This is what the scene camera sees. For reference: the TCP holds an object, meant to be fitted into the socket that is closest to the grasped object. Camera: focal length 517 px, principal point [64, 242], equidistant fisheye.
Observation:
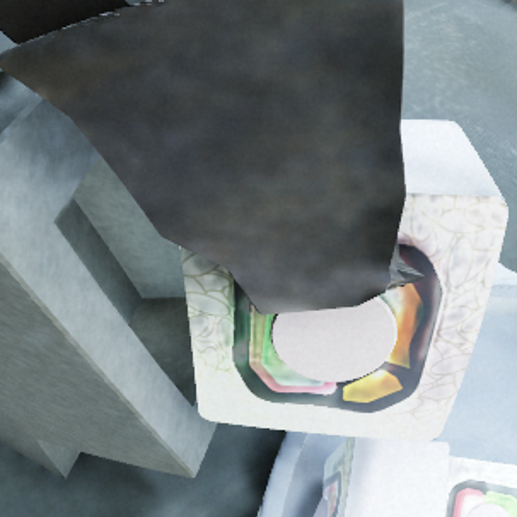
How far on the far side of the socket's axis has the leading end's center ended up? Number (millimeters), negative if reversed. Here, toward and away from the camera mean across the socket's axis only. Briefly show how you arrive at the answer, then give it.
Leading end at [207, 275], socket at [166, 267]
Gap along the axis ≈ 6.4 mm
Pushed straight in, it lands at [170, 277]
Its miss has a component of 3.1 px to the far side
Scale that way ≈ 3.67 px/mm
Offset = 3.1 / 3.67 = 0.8 mm
Answer: 0.8
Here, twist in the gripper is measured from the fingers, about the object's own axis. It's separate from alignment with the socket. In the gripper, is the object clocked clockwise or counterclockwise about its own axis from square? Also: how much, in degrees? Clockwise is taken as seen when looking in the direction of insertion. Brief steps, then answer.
Across its leading end, its midline runs from [192, 150] to [214, 368]
Square in the fingers, that would run from [198, 142] to [210, 382]
So it's rolled about 10° counterclockwise
Answer: counterclockwise, 10°
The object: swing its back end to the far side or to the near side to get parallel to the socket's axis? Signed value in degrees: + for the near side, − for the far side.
17
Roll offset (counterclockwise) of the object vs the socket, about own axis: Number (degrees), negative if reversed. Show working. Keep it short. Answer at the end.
Across its leading end, its midline runs from [192, 150] to [214, 368]
Matched to the socket, that would run from [186, 166] to [219, 351]
So it's rolled about 12° clockwise
Answer: -12
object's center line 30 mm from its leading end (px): [415, 285]
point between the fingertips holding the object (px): [353, 260]
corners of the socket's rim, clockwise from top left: [133, 109], [237, 294], [191, 409], [51, 223]
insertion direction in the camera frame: [-0.70, 0.08, 0.71]
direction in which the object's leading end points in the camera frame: [-0.88, -0.03, 0.48]
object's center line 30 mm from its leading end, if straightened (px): [417, 262]
